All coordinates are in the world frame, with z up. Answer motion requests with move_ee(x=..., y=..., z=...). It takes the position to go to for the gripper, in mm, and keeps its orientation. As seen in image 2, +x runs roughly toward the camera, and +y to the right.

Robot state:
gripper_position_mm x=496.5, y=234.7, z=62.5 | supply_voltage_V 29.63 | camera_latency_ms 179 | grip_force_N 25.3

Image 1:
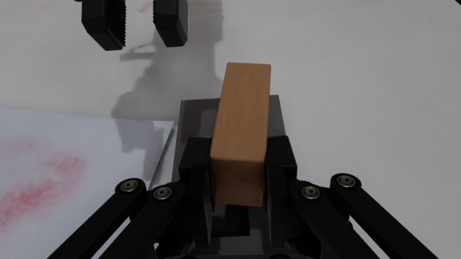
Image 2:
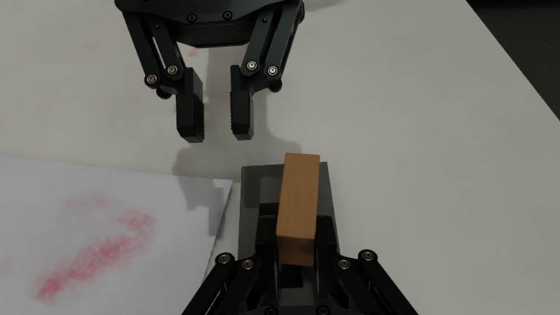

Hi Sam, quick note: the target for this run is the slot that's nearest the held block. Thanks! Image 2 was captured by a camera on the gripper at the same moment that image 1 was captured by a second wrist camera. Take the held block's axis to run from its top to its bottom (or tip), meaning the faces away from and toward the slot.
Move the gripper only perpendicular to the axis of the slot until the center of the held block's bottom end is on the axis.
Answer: move_ee(x=499.6, y=224.2, z=62.5)
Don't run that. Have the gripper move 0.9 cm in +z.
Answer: move_ee(x=496.5, y=234.7, z=71.5)
